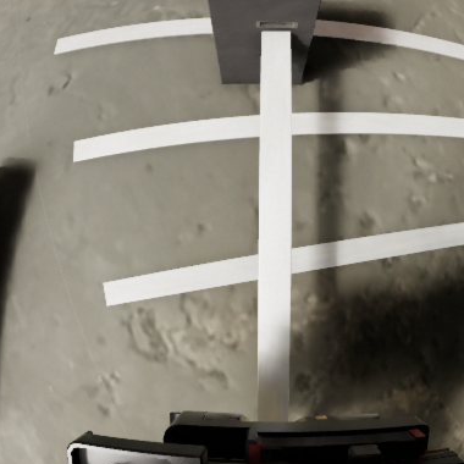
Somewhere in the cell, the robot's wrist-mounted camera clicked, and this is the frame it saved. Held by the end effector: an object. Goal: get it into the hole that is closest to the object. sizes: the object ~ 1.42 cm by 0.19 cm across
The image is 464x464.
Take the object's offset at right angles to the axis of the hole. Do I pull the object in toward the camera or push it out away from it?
Pull it in toward the camera, 6 mm.
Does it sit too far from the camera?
Yes.
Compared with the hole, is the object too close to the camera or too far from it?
Too far
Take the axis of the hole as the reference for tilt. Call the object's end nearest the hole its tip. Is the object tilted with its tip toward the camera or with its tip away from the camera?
It's tilted 3° with its tip toward the camera.
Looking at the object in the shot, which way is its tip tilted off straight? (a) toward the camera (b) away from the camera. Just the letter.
a
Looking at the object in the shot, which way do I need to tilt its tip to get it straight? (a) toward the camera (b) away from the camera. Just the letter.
b
